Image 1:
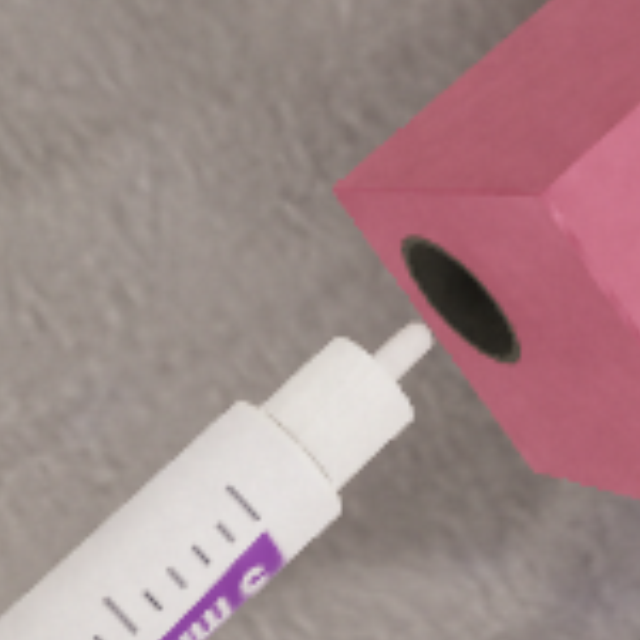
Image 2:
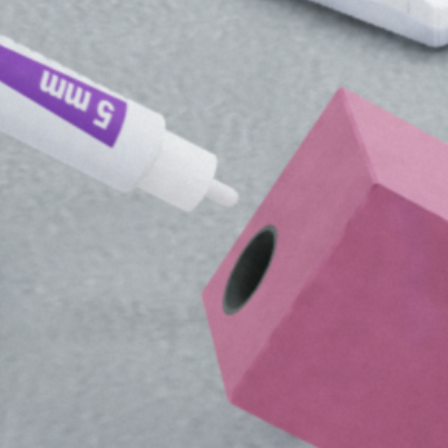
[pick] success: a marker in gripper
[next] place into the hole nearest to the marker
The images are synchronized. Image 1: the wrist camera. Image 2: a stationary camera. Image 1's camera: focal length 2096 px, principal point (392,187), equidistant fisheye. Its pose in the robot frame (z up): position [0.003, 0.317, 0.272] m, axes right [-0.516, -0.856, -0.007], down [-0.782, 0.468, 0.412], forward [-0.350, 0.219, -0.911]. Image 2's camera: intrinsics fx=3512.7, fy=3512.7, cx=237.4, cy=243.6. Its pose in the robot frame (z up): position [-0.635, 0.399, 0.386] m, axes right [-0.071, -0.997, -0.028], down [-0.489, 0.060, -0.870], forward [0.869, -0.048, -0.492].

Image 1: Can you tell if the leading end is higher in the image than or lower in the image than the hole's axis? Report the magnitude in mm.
0.2 mm higher
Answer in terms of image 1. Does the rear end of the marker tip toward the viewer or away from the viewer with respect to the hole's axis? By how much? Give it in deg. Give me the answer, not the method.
1° away
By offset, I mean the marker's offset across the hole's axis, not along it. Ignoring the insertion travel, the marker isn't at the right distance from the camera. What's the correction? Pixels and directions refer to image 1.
Move it farther from the camera.
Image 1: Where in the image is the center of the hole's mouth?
(460,300)
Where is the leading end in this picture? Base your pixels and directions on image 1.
(427,328)
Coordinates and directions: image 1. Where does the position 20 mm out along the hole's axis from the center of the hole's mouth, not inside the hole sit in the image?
(326,421)
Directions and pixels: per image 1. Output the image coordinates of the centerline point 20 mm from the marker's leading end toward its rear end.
(286,459)
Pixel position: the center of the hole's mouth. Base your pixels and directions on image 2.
(249,269)
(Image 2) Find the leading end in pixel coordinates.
(236,201)
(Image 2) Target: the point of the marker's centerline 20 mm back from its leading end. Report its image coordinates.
(141,153)
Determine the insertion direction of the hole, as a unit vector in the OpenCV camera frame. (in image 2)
[0.84, 0.44, 0.32]
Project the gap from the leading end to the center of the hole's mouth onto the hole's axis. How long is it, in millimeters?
8.0 mm
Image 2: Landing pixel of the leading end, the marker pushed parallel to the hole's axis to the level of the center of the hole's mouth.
(274,221)
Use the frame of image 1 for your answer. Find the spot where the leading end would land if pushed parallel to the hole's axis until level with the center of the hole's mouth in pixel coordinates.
(481,278)
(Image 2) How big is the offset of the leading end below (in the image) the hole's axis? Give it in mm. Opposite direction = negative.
-9.8
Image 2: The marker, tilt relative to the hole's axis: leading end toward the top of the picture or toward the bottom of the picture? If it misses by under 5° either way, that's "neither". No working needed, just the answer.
neither
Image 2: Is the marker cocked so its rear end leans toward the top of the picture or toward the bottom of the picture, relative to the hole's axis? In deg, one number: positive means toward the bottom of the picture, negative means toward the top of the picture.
1
